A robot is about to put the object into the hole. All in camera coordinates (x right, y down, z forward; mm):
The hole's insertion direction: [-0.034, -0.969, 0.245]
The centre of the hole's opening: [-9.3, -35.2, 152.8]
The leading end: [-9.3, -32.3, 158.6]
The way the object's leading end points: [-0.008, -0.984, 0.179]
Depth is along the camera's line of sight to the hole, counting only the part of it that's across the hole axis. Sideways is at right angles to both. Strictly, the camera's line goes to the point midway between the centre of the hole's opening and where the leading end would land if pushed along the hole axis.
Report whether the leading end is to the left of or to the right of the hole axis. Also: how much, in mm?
right, 0.3 mm

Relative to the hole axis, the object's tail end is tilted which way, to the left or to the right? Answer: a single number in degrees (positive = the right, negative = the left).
-1

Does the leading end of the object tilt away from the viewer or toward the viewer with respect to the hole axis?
toward

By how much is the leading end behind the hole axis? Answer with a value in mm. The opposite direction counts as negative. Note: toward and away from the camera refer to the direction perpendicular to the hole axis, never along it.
6.3
